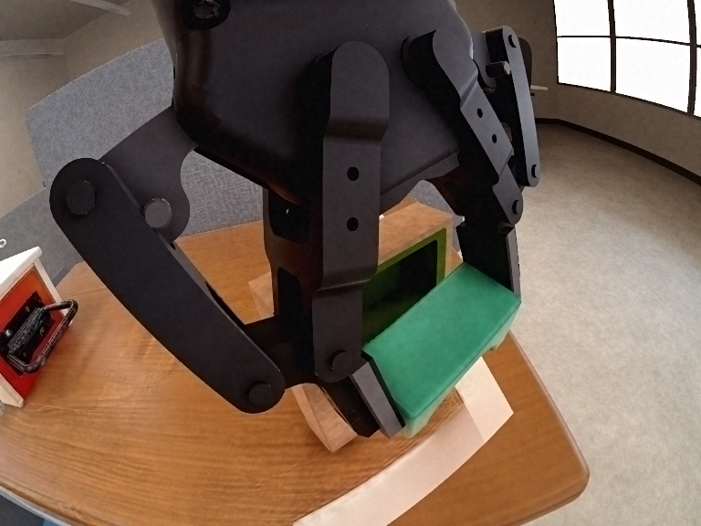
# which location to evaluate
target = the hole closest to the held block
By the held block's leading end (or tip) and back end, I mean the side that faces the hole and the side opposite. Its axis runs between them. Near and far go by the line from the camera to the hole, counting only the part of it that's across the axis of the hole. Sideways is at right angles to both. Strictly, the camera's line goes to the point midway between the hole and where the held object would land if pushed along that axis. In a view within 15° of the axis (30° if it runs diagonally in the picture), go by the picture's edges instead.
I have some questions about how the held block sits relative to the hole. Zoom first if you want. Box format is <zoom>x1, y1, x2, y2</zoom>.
<zoom>260, 160, 500, 400</zoom>
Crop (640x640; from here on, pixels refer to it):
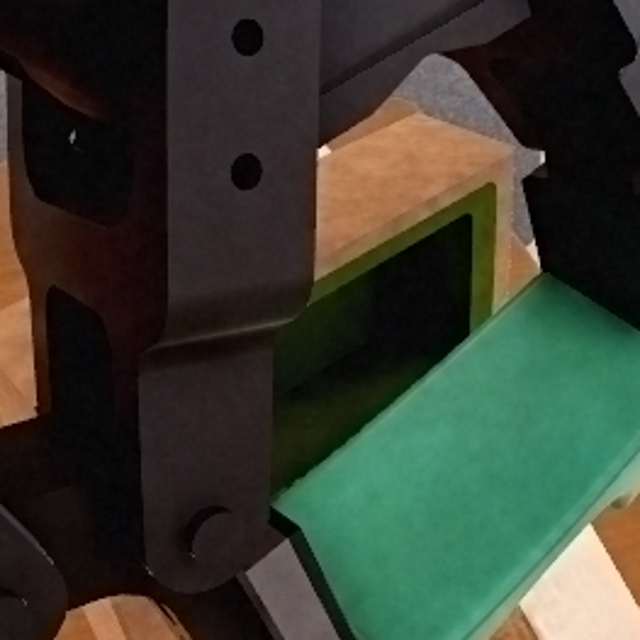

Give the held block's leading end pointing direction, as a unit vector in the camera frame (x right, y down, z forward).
[-0.64, -0.50, 0.59]

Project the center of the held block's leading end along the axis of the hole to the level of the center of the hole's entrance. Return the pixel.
(336, 396)

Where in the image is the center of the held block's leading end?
(404, 442)

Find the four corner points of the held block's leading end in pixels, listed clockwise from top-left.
(231, 528), (541, 262), (519, 380), (259, 613)

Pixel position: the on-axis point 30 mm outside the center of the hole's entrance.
(493, 470)

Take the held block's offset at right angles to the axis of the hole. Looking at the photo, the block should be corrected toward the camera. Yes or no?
Yes

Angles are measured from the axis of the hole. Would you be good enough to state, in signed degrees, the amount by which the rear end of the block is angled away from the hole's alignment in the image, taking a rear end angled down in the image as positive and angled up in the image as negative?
+5°

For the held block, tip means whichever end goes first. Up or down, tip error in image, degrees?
Up 5°

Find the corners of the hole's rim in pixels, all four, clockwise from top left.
(157, 391), (473, 208), (468, 357), (197, 545)

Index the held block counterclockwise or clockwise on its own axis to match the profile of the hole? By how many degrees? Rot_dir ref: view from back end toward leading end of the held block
Clockwise, 9°

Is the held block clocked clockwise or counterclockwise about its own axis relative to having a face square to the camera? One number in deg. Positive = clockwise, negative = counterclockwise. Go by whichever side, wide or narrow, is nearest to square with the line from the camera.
+25

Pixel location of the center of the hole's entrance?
(342, 372)

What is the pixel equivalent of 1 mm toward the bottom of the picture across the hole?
6.5

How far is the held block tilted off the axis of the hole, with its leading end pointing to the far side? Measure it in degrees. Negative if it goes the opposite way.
-9

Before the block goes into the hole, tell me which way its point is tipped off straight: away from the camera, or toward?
Toward

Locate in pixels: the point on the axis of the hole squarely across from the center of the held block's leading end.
(412, 417)

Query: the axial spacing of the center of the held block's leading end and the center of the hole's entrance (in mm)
14.8 mm
